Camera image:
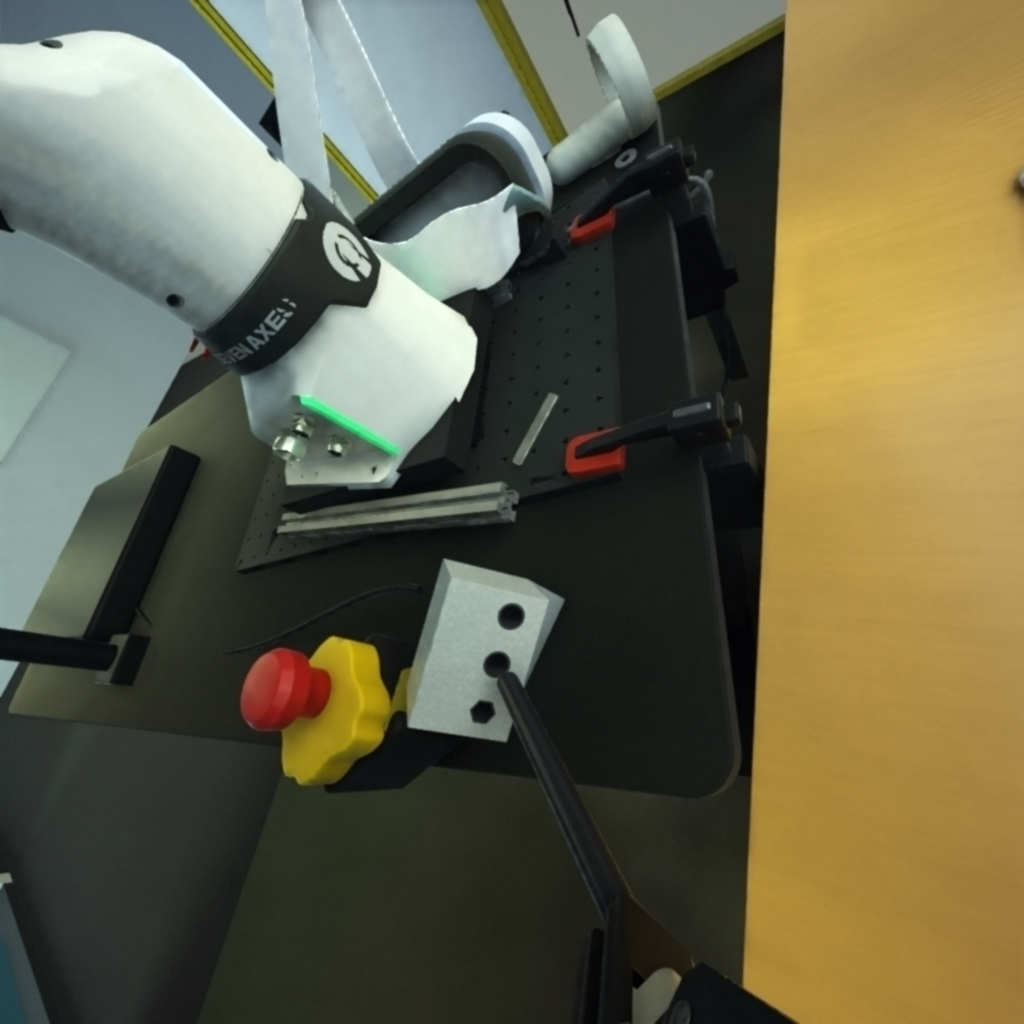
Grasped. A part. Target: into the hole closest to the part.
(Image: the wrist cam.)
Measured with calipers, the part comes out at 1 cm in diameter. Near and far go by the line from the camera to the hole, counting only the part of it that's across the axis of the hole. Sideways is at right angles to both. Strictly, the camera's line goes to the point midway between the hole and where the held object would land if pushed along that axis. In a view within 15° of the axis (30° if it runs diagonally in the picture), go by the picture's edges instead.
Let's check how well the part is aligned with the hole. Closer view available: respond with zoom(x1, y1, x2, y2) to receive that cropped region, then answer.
zoom(430, 640, 560, 770)
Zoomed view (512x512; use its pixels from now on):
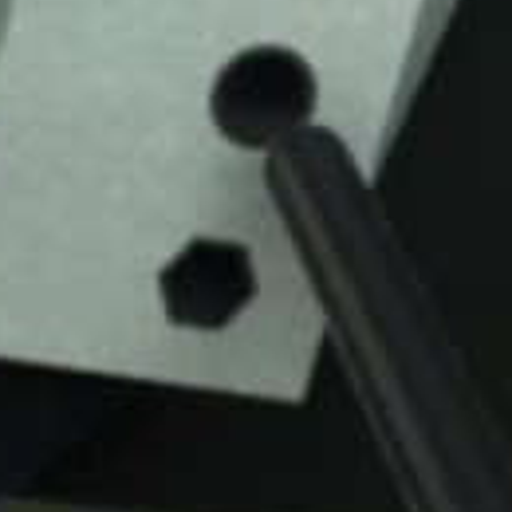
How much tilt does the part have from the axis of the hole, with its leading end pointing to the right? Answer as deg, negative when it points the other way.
-1
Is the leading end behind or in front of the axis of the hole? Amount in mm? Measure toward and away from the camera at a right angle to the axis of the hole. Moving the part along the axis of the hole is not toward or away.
2.1 mm behind
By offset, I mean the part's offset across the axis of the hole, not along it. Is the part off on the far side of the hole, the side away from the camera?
Yes
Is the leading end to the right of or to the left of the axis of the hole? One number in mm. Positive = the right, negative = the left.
1.0
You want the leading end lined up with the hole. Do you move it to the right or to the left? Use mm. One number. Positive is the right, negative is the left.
-1.0
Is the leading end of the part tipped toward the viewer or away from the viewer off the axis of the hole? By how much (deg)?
16 degrees toward
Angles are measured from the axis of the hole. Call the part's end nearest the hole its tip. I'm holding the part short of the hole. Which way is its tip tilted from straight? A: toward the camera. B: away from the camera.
A
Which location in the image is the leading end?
(297, 149)
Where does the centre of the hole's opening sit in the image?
(263, 96)
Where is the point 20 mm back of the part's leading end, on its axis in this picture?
(362, 280)
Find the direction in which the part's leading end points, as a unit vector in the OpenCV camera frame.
[-0.34, -0.36, 0.87]
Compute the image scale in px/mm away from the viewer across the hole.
8.0
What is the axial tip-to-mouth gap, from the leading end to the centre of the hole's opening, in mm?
10.6
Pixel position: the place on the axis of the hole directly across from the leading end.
(282, 137)
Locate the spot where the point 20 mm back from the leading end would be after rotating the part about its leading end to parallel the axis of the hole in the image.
(340, 239)
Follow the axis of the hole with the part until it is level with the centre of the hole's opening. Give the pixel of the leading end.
(278, 107)
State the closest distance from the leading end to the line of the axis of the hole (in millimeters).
2.3
